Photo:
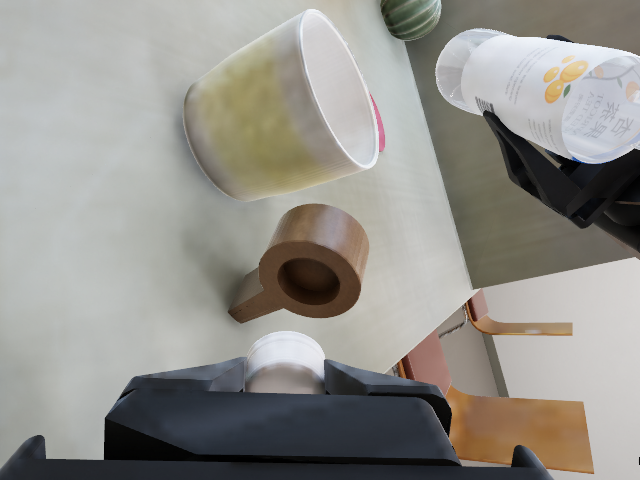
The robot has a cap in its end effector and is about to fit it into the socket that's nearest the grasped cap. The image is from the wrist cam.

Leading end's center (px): [286, 362]
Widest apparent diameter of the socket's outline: 64 px
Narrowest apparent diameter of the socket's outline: 45 px
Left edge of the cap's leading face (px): [247, 354]
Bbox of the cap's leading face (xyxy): [246, 330, 325, 393]
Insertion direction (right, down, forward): [0.21, -0.61, 0.76]
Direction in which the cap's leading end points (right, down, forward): [-0.05, -0.43, 0.90]
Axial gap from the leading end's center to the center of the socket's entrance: 55.8 mm
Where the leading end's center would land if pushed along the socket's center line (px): [316, 269]
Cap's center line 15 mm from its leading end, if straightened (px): [275, 395]
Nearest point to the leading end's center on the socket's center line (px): [277, 375]

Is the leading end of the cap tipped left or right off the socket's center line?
Left

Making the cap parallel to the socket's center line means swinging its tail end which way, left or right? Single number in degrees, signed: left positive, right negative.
10.8

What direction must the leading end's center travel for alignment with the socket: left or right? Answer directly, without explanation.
Left

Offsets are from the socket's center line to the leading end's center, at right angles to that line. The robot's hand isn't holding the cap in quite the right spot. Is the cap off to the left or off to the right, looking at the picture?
It's off to the right.

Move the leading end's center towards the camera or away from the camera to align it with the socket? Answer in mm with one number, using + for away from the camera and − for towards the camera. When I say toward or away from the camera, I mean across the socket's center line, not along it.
10.1

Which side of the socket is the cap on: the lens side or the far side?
the lens side

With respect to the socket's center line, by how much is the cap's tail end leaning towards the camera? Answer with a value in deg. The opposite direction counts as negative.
16.9

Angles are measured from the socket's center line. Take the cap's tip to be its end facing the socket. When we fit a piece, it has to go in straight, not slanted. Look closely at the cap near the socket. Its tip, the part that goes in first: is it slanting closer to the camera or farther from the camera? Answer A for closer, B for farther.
B
